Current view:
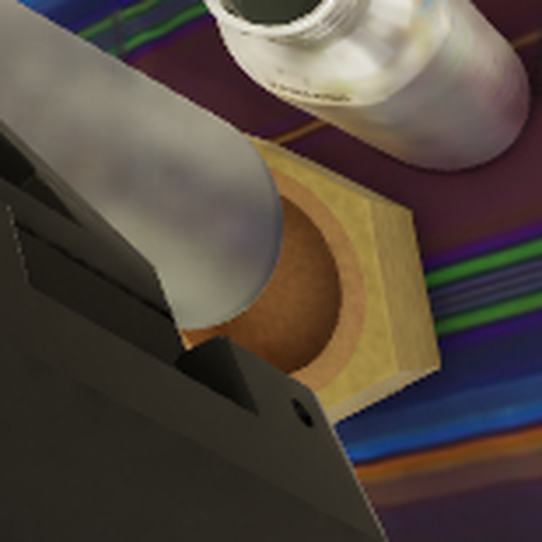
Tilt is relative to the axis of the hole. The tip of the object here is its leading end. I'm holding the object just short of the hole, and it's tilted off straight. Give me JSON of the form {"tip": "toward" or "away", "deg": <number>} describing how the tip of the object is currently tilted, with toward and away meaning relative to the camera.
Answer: {"tip": "toward", "deg": 5}
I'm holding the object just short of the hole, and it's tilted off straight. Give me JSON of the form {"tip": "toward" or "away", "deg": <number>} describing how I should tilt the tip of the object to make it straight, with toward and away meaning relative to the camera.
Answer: {"tip": "away", "deg": 5}
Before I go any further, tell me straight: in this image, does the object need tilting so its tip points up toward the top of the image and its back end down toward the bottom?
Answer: Yes
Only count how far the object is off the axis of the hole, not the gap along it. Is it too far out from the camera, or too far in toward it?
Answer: Too far in toward the camera, 17.7 mm.
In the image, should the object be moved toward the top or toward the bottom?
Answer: Bottom
